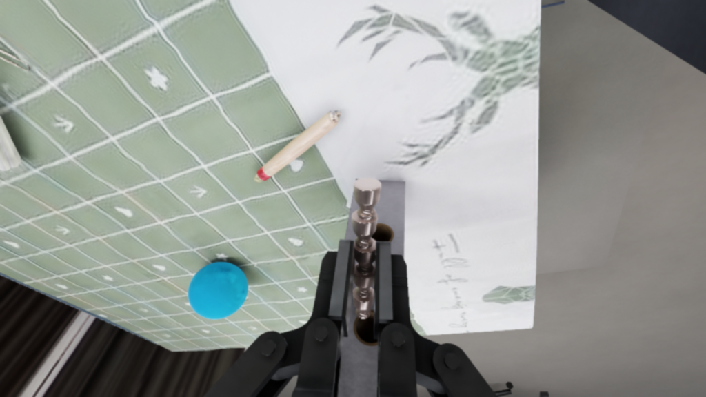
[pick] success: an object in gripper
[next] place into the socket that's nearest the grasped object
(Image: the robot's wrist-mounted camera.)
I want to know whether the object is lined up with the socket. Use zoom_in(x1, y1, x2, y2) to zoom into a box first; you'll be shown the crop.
zoom_in(300, 230, 420, 350)
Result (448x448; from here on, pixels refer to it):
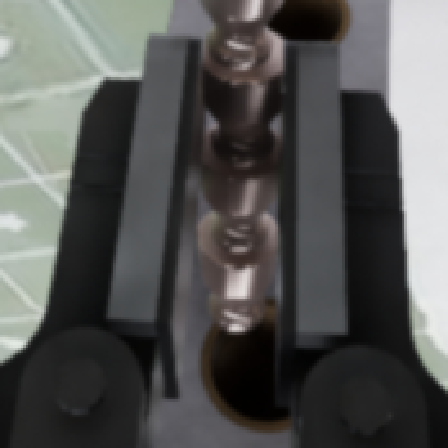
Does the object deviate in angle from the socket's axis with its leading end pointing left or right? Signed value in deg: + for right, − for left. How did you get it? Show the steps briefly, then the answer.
Leading end at (236, 311)
50 mm back along its center line: (243, 36)
If it were straight, that would be at (227, 126)
The difference has a component of 16.9 px right
At about 8.39 px/mm, that's 16.9 / 8.39 = 2.0 mm
Its back end leans asin(2.0 / 50) = 2° that way, so its leading end points left
Answer: -2
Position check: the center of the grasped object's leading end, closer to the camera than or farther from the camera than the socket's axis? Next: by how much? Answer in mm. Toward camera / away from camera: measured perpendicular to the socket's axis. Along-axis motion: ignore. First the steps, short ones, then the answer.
Leading end at (236, 311), socket at (266, 362)
Gap along the axis ≈ 8.6 mm
Pushed straight in, it lands at (237, 335)
Its miss has a component of 27.2 px farther from the camera
Scale that way ≈ 6.7 px/mm
Offset = 27.2 / 6.7 = 4.1 mm
Answer: farther, 4.1 mm
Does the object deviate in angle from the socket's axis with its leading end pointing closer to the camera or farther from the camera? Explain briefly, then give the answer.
Leading end at (236, 311)
50 mm back along its center line: (243, 36)
If it were straight, that would be at (227, 126)
The difference has a component of 99.5 px farther from the camera
At about 7.06 px/mm, that's 99.5 / 7.06 = 14.1 mm
Its back end leans asin(14.1 / 50) = 16° that way, so its leading end points closer to the camera
Answer: closer
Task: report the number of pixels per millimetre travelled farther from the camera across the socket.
6.8
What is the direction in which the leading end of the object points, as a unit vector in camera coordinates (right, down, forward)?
[0.00, 0.87, 0.50]
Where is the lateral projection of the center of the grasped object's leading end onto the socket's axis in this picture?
(266, 338)
